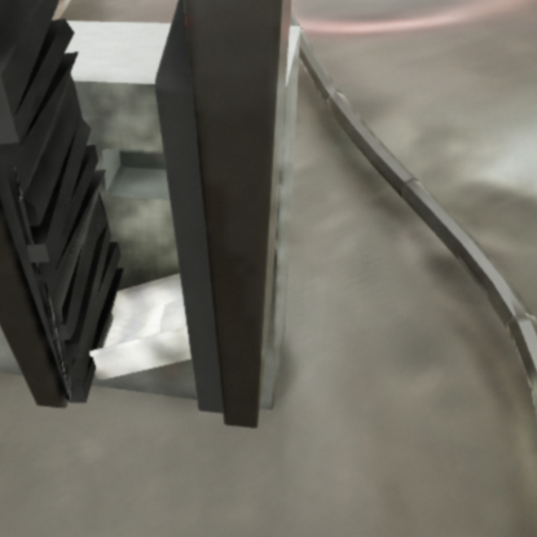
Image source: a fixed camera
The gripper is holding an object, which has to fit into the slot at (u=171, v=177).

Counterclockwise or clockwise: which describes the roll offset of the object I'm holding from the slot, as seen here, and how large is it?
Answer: Counterclockwise, 24.6°.

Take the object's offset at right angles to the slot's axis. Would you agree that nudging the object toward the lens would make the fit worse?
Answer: No

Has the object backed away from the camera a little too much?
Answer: Yes

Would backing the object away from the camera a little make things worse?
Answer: Yes

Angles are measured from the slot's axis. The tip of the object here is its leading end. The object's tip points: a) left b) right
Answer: a

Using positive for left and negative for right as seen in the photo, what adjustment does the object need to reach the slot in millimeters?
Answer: +4.4 mm

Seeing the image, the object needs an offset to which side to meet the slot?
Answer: The left

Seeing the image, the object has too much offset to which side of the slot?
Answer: The right

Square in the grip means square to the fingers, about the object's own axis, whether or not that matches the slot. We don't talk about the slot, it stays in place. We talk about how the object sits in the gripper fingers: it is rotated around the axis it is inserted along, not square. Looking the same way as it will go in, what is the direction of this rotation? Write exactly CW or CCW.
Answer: CCW

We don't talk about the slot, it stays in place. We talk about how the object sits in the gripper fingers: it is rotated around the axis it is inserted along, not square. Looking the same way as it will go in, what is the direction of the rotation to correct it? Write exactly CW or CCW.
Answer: CW
